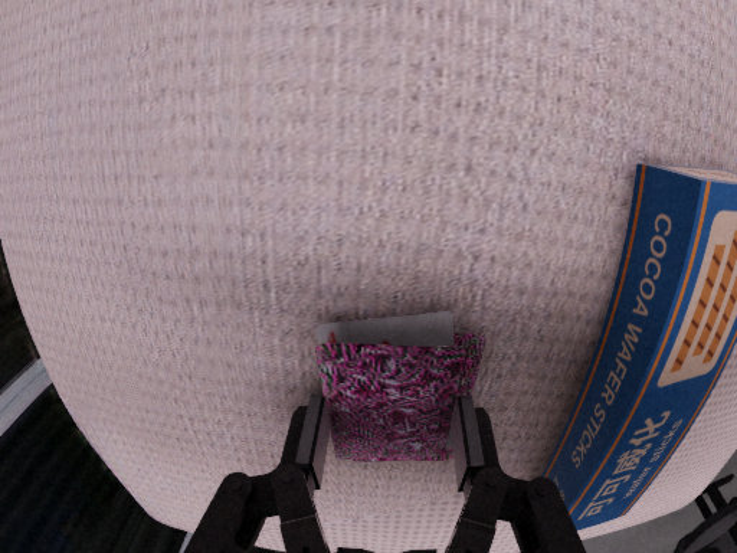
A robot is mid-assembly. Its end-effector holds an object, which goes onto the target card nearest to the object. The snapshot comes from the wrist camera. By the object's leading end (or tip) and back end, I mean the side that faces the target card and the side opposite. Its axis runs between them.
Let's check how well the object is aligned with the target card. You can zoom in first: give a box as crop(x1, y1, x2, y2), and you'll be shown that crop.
crop(240, 243, 550, 553)
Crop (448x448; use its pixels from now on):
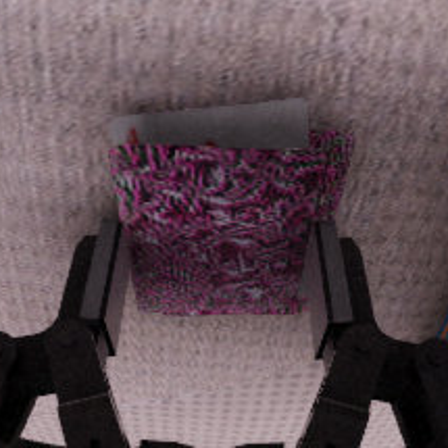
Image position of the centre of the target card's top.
(221, 223)
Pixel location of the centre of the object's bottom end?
(219, 242)
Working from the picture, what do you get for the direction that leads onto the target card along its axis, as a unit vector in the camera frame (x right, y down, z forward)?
[0.04, -0.40, 0.91]
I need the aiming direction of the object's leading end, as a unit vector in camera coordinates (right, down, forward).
[0.02, -0.56, 0.83]
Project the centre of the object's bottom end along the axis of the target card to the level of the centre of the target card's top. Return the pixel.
(219, 223)
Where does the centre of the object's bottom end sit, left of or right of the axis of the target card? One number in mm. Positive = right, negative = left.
-0.8
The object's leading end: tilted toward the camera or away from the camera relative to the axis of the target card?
toward
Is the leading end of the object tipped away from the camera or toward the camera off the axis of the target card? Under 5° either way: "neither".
toward
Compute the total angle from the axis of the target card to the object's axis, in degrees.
10°
